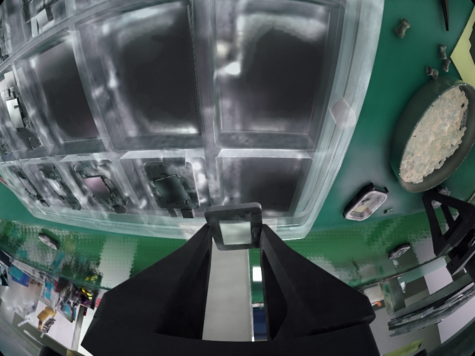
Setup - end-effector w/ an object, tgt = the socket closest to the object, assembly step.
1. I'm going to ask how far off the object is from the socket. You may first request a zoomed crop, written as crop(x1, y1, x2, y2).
crop(80, 90, 320, 330)
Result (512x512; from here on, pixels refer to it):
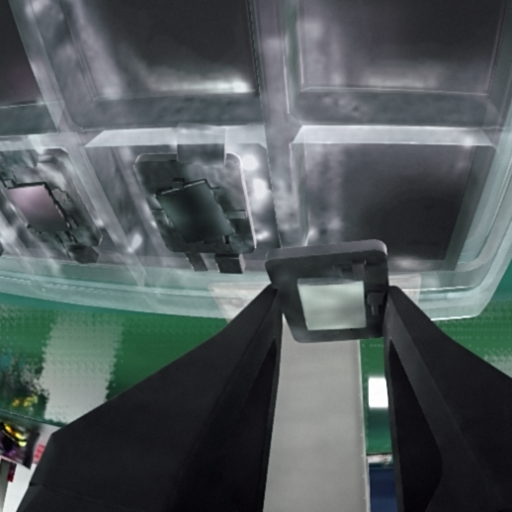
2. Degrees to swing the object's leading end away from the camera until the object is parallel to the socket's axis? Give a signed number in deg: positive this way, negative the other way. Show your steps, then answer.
Leading end at (334, 293)
10 mm back along its center line: (334, 324)
If it were straight, that would be at (334, 326)
The difference has a component of 1.9 px closer to the camera
At about 1.85 px/mm, that's 1.9 / 1.85 = 1.0 mm
Its tail end leans asin(1.0 / 10) = 6° that way, so its leading end points farther from the camera
Final answer: -6
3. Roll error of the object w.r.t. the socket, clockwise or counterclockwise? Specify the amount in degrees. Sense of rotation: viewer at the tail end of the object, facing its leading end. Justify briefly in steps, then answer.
Across its leading end, its midline runs from (281, 297) to (389, 288)
Matched to the socket, that would run from (280, 292) to (389, 293)
So it's rolled about 9° counterclockwise
Final answer: 9° counterclockwise
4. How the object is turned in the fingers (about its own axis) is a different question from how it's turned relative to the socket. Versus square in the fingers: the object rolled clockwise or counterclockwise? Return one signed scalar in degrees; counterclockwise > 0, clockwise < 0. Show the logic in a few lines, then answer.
Across its leading end, its midline runs from (281, 297) to (389, 288)
Square in the fingers, that would run from (279, 292) to (389, 293)
So it's rolled about 9° counterclockwise
Final answer: +9
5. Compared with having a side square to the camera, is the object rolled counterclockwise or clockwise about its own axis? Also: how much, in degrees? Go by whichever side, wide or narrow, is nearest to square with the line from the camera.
8° counterclockwise
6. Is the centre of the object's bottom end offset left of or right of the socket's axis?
Left
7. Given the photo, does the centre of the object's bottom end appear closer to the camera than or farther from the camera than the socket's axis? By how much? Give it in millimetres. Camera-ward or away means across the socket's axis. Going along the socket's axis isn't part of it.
8.5 mm farther
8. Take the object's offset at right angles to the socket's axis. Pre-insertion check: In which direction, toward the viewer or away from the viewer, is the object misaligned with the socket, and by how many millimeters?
Away from the viewer, 8.5 mm
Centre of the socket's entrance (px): (387, 240)
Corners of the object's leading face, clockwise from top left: (263, 249), (385, 237), (392, 327), (295, 334)
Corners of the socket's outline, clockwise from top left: (294, 144), (500, 147), (445, 300), (306, 302)
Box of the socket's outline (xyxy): [294, 144, 500, 302]
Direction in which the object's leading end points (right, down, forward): [0.00, -0.62, 0.79]
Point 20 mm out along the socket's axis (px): (393, 306)
